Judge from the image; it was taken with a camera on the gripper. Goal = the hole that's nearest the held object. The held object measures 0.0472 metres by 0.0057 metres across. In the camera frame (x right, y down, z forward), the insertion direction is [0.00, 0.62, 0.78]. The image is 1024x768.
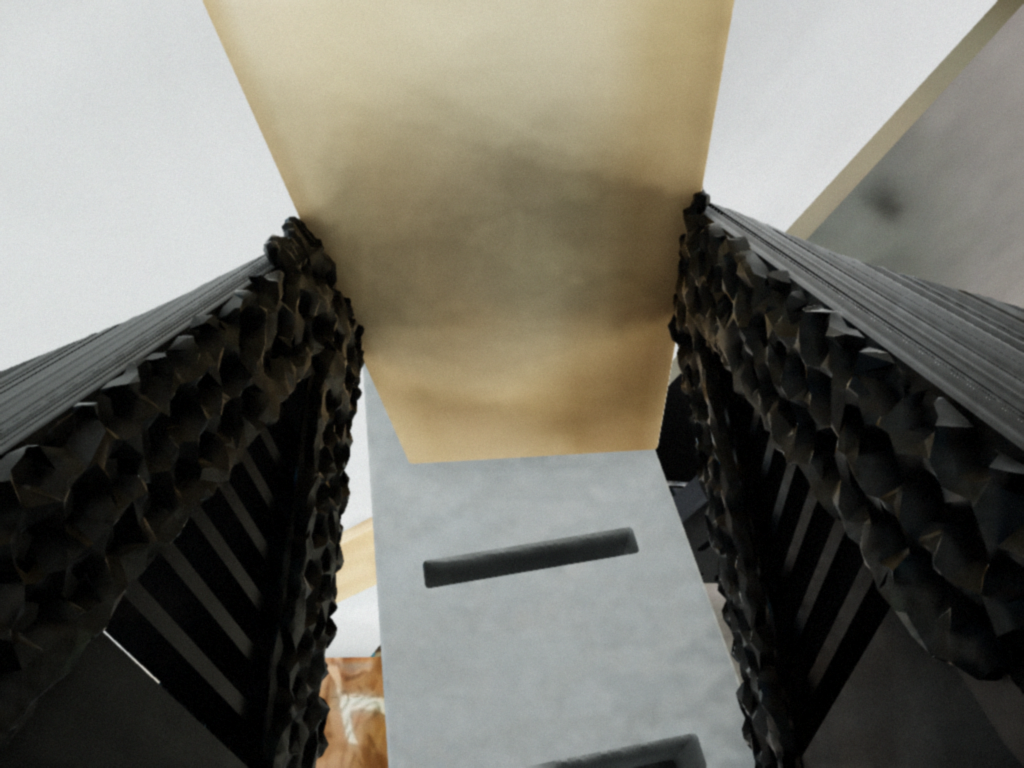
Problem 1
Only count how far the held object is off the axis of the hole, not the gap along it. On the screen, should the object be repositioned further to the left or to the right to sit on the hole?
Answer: It should be repositioned further to the right.

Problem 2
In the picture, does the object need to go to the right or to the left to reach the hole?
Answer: It needs to go to the right.

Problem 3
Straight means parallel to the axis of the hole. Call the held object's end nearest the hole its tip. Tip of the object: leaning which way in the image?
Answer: Right

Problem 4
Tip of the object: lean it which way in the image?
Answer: Left

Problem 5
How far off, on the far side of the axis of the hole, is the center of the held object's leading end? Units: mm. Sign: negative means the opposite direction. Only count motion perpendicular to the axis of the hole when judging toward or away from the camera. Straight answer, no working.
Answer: 7.0

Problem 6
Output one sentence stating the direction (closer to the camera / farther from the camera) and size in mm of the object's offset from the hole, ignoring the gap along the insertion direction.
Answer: The object is 7.0 mm farther from the camera.

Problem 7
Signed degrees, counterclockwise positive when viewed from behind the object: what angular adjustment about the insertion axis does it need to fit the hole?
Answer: +9

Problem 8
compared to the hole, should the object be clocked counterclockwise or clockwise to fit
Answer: counterclockwise

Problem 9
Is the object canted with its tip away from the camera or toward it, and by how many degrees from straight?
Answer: Tip away from the camera, 5°

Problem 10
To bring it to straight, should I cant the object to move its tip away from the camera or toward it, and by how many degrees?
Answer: Tip toward the camera, 5°
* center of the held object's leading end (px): (531, 445)
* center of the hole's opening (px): (531, 556)
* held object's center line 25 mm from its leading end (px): (521, 370)
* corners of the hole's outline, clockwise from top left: (422, 561), (631, 526), (640, 552), (425, 588)
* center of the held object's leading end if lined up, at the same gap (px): (535, 476)
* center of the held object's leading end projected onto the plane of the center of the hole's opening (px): (528, 528)
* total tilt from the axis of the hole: 7°
